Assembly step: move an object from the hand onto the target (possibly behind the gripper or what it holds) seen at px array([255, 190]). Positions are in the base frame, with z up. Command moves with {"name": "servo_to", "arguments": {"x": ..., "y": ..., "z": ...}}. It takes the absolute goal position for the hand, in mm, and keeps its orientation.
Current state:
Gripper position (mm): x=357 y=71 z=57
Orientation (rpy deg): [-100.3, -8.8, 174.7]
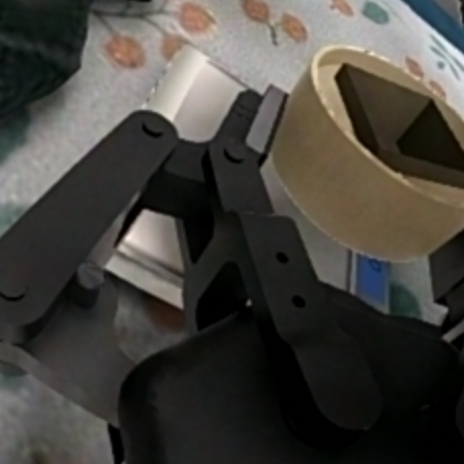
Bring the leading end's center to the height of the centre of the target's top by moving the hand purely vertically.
{"name": "servo_to", "arguments": {"x": 357, "y": 71, "z": 18}}
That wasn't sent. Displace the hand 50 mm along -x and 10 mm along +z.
{"name": "servo_to", "arguments": {"x": 307, "y": 71, "z": 67}}
